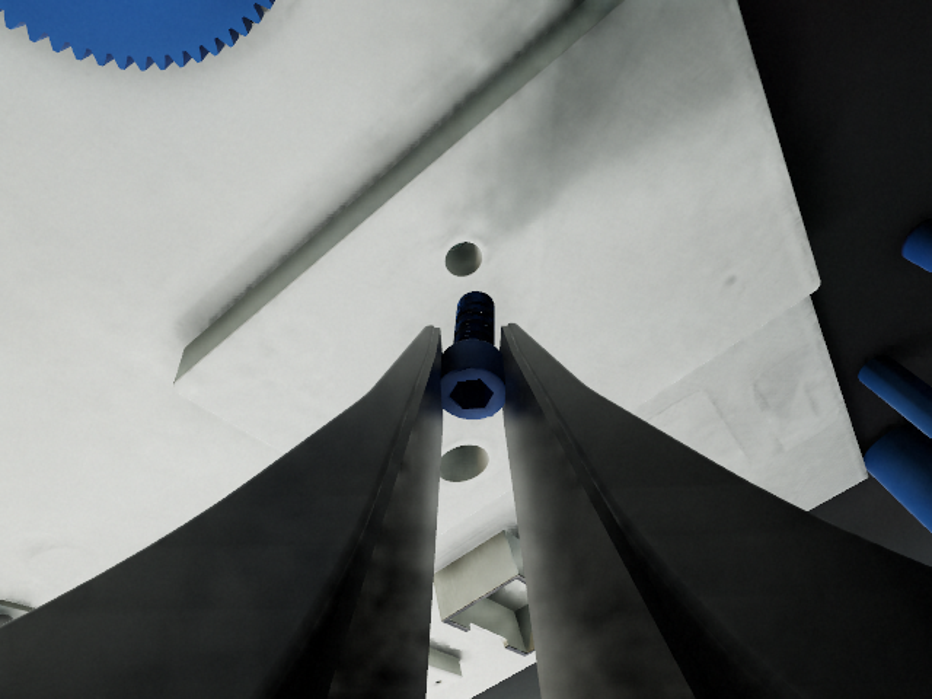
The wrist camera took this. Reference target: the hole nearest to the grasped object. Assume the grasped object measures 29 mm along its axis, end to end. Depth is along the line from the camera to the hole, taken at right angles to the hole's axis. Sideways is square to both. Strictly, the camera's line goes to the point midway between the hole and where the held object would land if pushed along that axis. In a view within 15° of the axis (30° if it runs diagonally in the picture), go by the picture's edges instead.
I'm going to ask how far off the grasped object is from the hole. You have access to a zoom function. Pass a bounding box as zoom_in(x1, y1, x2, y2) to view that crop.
zoom_in(360, 180, 570, 390)
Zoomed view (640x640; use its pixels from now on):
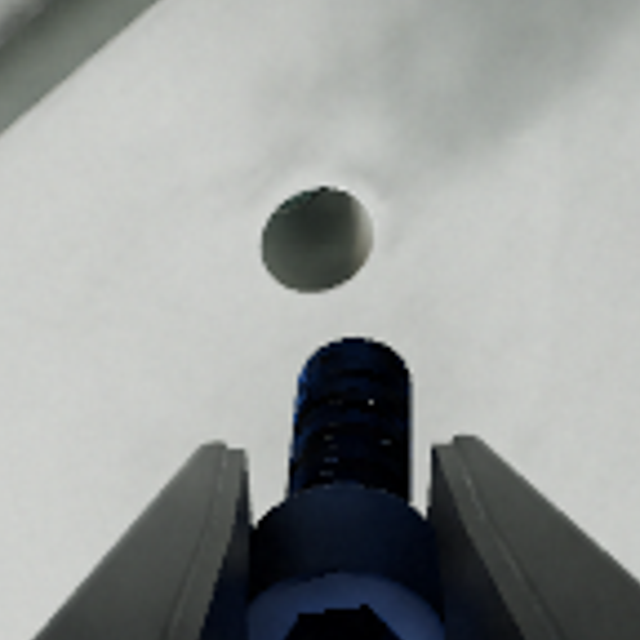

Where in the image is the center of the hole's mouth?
[318, 241]

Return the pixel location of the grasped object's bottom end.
[354, 383]

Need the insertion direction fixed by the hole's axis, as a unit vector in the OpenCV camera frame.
[-0.22, -0.60, 0.77]

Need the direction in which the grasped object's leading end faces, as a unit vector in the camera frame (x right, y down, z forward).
[0.04, -0.61, 0.79]

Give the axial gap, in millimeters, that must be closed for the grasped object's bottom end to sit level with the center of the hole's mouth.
16.6 mm

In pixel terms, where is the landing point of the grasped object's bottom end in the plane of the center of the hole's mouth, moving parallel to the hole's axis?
[304, 270]

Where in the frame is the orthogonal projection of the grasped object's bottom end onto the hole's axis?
[370, 352]

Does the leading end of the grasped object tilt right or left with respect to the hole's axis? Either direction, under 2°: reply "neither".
right

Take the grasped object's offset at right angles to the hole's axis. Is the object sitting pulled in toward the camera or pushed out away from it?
Pushed out away from the camera, 1.8 mm.

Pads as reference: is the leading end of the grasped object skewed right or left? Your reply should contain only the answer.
right

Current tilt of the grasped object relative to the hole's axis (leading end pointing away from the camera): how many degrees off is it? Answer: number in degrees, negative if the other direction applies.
6
